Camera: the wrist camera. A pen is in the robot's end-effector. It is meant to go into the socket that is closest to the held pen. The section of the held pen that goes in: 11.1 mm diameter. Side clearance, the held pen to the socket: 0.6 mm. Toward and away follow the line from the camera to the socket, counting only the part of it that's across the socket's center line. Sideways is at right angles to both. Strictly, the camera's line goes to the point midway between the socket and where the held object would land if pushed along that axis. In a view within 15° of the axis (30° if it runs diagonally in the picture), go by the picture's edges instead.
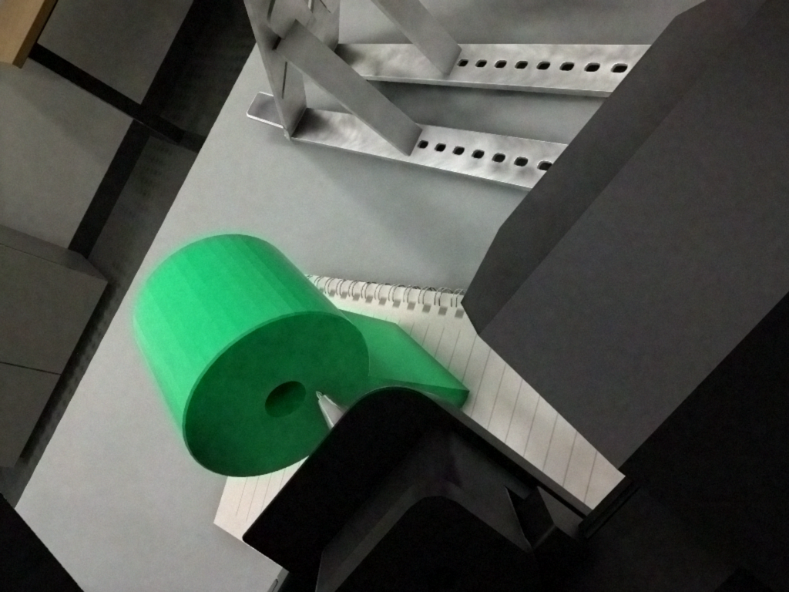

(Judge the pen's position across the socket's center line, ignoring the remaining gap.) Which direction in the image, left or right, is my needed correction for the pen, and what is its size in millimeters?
Left, 8 mm
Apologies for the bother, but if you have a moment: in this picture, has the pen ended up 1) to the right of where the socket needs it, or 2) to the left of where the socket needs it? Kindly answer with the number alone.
1
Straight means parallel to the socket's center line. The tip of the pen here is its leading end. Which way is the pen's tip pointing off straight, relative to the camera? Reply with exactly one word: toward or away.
toward
